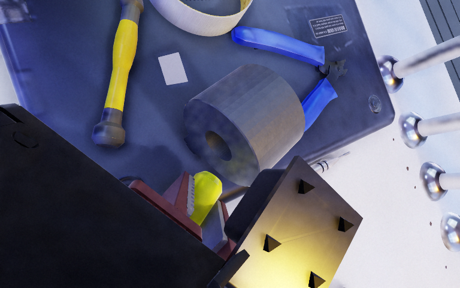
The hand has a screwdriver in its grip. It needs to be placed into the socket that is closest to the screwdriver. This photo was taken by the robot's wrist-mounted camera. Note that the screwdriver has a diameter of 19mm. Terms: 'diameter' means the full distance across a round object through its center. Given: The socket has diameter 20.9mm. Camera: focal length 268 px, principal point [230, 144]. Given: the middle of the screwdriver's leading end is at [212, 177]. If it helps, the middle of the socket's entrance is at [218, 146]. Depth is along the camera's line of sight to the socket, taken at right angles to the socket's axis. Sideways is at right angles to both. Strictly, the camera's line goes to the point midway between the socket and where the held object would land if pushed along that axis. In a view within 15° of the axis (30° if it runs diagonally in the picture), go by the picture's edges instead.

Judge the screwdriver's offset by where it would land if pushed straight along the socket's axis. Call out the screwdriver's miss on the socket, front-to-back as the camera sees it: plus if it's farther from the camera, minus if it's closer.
+14 mm
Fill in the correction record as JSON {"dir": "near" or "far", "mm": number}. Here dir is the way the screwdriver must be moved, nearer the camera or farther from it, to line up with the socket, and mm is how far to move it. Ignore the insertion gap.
{"dir": "near", "mm": 14}
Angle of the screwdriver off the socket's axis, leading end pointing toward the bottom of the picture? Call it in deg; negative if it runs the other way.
-13
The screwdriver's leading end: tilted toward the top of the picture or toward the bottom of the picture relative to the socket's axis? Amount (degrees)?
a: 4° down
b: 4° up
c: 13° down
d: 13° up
d
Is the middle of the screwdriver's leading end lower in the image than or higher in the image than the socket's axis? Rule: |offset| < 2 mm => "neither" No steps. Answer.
lower
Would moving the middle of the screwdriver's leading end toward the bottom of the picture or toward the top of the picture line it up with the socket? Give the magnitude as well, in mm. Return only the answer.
up, 12 mm
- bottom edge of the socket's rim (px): [230, 160]
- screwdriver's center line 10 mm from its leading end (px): [203, 191]
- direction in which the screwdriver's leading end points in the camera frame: [0.52, -0.74, 0.41]
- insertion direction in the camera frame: [0.68, -0.57, 0.45]
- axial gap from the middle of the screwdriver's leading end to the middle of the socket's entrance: 10 mm
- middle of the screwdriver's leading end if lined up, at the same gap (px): [205, 156]
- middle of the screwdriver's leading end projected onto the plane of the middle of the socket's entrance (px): [223, 167]
